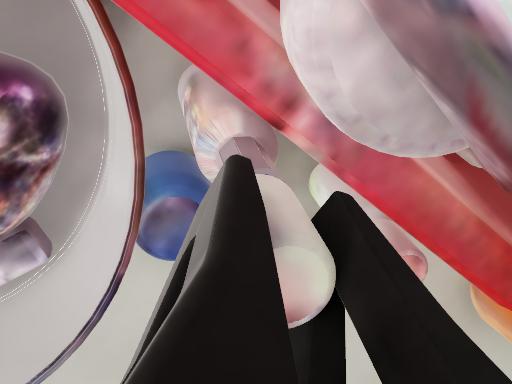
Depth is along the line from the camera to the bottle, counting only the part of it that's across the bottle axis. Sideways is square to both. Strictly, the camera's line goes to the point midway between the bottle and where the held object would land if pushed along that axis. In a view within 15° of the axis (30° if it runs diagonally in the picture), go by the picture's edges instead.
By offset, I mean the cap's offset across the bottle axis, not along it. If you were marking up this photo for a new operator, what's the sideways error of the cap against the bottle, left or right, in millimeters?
Left, 2.6 mm
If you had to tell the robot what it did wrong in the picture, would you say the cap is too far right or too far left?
I'd say it's too far left.
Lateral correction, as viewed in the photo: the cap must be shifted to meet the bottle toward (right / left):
Right
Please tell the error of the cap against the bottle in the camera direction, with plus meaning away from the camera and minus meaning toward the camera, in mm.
-6.3 mm
